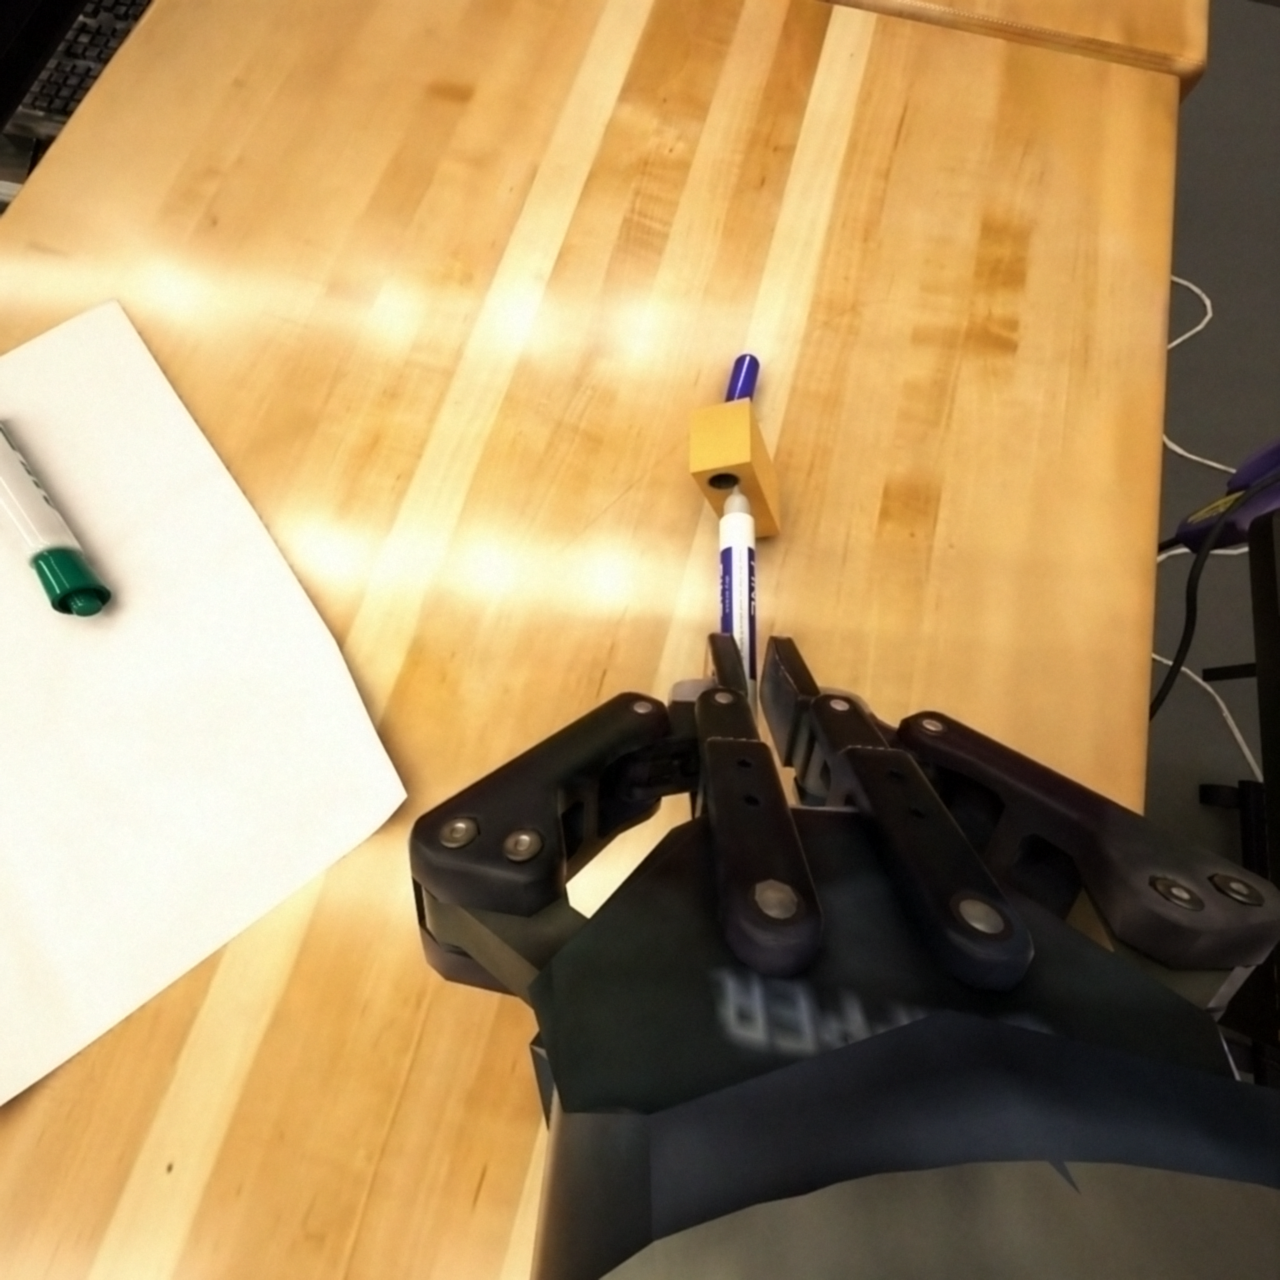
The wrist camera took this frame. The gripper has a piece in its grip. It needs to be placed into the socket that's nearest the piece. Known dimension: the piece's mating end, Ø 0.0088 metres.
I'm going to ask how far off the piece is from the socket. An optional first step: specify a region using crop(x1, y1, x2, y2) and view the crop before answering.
crop(670, 440, 790, 560)
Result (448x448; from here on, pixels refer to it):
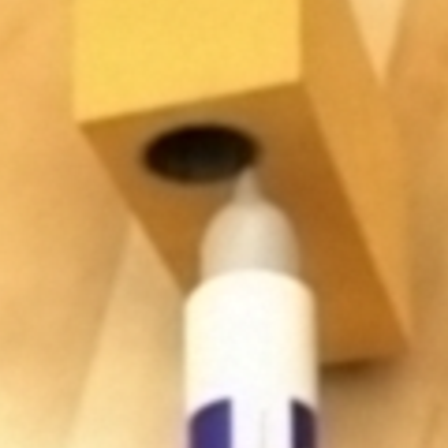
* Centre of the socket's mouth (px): (199, 154)
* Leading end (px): (247, 170)
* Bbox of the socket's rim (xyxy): [143, 125, 256, 182]
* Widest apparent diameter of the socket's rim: 113 px
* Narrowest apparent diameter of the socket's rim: 56 px
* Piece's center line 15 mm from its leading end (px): (250, 308)
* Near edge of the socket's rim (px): (199, 125)
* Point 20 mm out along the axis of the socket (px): (201, 347)
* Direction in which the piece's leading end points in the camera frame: [0.04, -0.95, 0.32]
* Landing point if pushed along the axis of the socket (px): (247, 154)

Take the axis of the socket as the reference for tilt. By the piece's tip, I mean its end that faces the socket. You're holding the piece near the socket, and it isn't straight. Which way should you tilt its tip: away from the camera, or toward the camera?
toward

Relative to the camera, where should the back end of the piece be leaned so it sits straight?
Away from the camera

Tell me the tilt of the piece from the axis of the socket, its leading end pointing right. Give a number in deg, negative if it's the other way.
0
